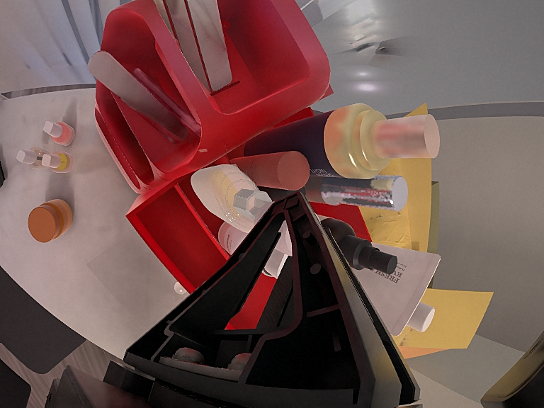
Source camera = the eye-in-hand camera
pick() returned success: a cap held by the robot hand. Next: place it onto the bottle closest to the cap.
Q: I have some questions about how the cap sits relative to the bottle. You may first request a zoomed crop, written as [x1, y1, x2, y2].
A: [220, 160, 320, 260]
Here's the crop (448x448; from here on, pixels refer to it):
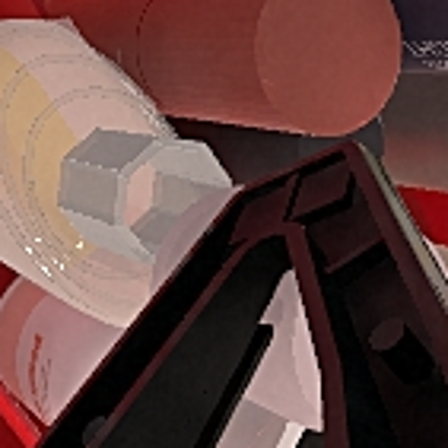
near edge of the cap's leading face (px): (155, 258)
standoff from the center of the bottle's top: 19 mm
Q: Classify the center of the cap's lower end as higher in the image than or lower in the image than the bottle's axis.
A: lower
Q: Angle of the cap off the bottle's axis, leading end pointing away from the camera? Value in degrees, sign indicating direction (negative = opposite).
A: -4.1
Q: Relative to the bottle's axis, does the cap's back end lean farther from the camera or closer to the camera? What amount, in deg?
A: 4.1 deg farther
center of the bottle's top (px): (174, 203)
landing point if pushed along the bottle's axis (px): (160, 254)
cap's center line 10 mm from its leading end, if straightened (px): (285, 302)
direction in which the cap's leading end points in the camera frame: [-0.55, -0.11, 0.83]
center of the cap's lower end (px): (236, 283)
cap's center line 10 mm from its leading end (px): (291, 301)
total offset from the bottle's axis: 7 mm
